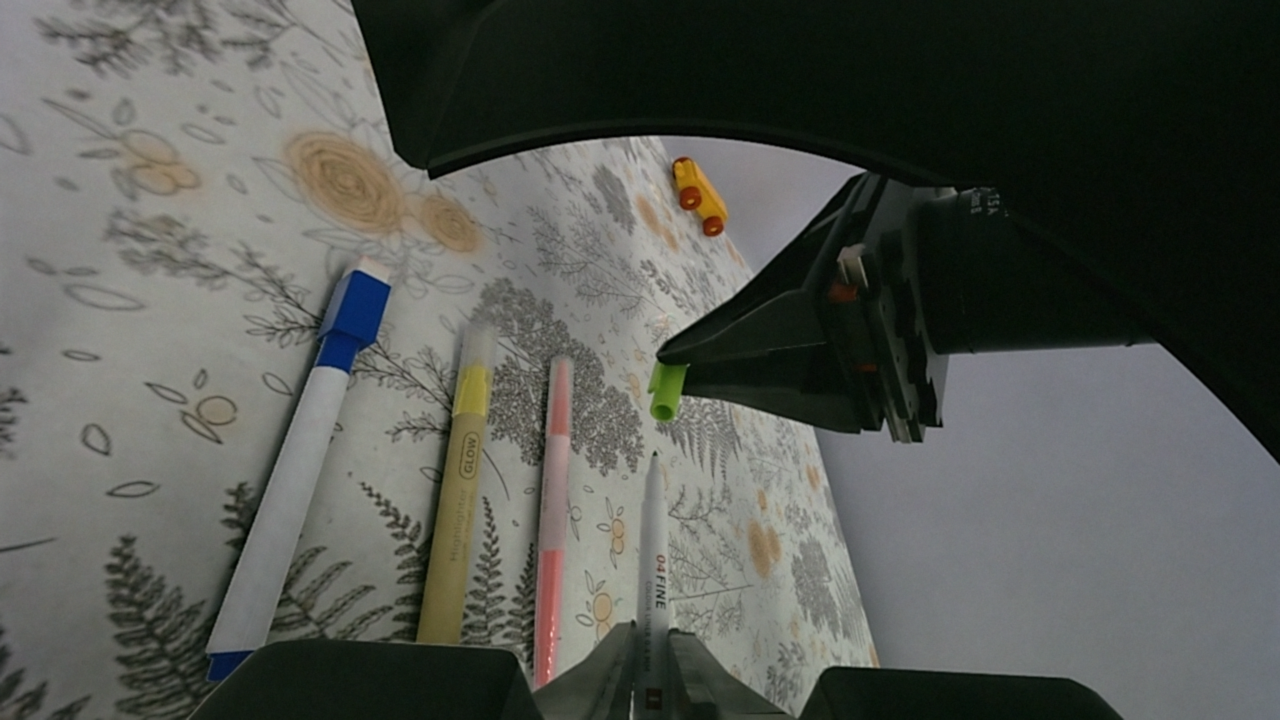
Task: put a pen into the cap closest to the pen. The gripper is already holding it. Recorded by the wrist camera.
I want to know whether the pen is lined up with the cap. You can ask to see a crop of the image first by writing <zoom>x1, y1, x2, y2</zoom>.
<zoom>550, 340, 710, 500</zoom>
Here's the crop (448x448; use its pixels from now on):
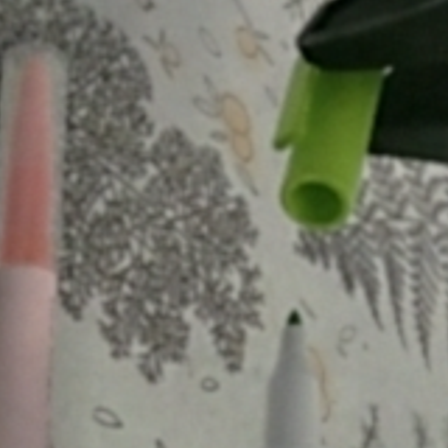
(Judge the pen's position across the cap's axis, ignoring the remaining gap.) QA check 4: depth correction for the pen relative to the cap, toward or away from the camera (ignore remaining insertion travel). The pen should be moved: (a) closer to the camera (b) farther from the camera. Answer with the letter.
a
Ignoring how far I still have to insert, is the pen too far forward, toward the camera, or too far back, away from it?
It's too far back.
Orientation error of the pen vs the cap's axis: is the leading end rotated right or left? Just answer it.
Left
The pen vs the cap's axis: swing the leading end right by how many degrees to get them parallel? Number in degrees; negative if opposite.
11
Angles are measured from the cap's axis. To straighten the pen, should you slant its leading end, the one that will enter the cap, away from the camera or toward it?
away
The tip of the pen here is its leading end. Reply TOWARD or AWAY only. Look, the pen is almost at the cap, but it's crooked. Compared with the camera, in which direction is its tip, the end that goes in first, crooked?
TOWARD
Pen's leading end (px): (294, 309)
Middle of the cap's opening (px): (315, 202)
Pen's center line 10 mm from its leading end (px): (293, 370)
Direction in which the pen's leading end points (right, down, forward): [0.04, -0.71, 0.70]
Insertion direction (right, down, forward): [0.21, -0.58, 0.79]
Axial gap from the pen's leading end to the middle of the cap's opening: 11 mm
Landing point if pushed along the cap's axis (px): (307, 255)
